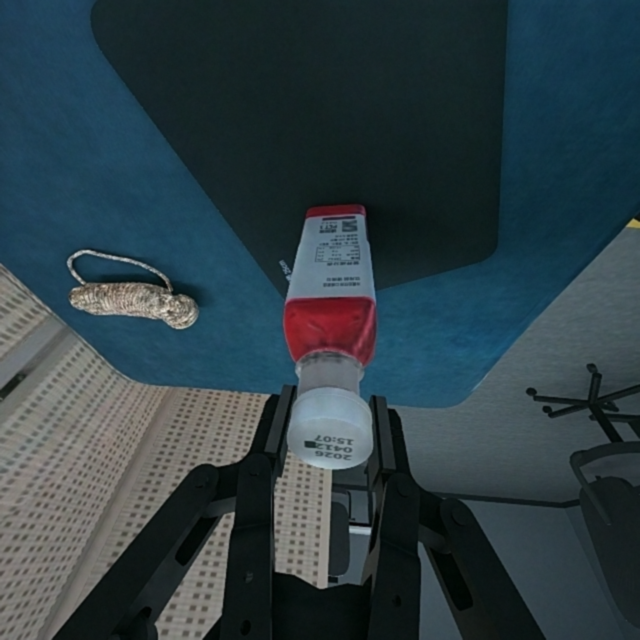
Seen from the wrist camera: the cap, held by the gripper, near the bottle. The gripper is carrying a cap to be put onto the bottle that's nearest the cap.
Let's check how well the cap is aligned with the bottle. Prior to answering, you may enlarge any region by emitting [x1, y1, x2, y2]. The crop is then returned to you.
[260, 330, 410, 480]
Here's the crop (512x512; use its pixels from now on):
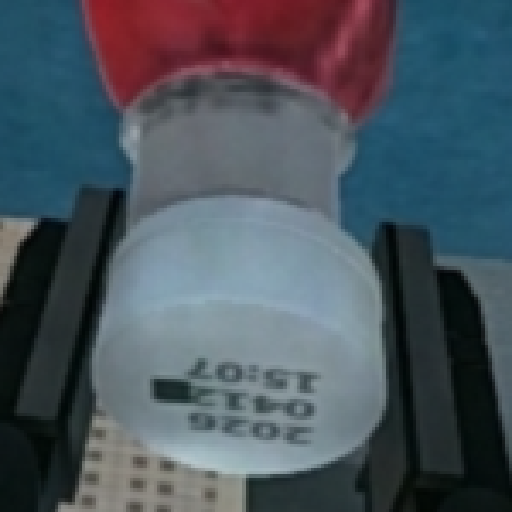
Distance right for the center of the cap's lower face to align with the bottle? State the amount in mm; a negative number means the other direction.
-2.1
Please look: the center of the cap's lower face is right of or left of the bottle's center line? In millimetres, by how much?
Right, 2.1 mm
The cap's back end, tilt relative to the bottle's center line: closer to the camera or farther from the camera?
Closer
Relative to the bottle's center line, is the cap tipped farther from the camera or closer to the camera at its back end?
Closer
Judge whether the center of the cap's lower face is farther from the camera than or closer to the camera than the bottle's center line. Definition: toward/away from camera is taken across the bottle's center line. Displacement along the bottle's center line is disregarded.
Closer
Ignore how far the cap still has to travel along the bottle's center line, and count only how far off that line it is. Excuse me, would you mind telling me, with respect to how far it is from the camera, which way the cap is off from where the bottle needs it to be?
Too near the camera
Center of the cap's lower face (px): (243, 290)
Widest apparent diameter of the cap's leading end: 272 px
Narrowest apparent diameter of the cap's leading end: 176 px
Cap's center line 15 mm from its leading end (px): (236, 385)
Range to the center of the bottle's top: 14.4 cm
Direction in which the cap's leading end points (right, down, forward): [0.10, -0.53, 0.84]
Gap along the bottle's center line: 9.2 mm
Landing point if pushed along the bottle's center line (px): (246, 232)
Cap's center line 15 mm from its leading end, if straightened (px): (238, 398)
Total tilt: 15 degrees
